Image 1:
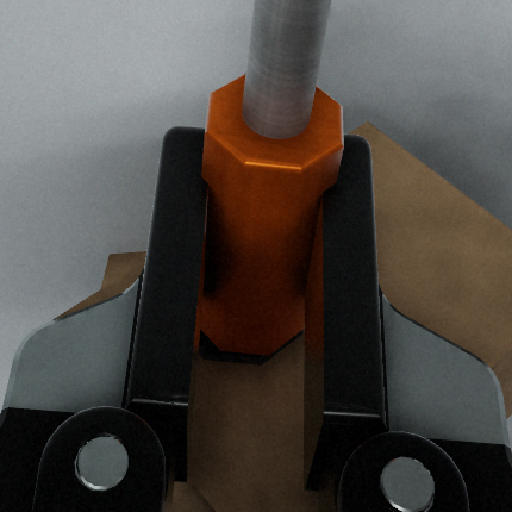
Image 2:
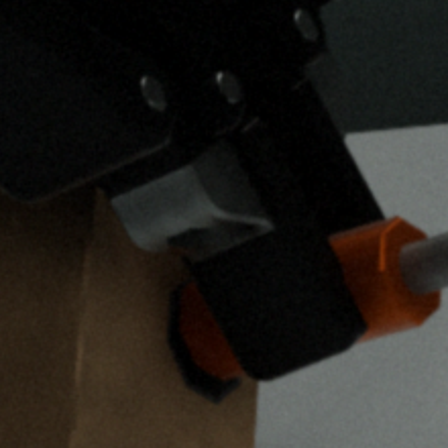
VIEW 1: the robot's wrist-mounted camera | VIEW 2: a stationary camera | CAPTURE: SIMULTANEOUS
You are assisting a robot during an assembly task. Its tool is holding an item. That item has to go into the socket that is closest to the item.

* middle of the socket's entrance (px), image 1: (236, 303)
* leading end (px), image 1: (247, 307)
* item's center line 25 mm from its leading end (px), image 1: (263, 196)
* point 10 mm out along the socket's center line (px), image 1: (241, 261)
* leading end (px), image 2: (207, 328)
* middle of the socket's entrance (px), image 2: (205, 339)
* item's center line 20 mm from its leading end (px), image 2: (309, 299)
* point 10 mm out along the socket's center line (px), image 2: (256, 326)
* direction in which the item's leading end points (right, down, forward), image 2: [-0.79, 0.23, 0.57]
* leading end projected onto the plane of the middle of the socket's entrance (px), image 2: (196, 331)
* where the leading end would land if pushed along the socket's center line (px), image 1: (245, 316)
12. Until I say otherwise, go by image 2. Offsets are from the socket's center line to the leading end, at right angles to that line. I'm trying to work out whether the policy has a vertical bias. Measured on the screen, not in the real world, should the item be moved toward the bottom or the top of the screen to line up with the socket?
Bottom
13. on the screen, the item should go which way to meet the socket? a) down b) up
a
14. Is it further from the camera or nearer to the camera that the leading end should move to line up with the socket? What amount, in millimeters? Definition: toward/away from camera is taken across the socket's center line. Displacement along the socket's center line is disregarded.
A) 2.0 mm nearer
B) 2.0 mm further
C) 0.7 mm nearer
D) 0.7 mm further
B
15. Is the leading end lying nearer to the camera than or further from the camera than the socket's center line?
nearer
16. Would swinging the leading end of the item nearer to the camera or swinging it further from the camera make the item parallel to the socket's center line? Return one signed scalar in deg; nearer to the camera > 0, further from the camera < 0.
0.9
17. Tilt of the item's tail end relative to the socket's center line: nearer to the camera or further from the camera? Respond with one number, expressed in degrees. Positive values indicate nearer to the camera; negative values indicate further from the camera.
0.9
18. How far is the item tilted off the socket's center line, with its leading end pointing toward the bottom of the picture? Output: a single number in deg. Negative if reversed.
1.8
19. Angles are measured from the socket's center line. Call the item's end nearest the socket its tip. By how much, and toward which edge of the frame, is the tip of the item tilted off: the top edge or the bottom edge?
1.8° toward the bottom edge
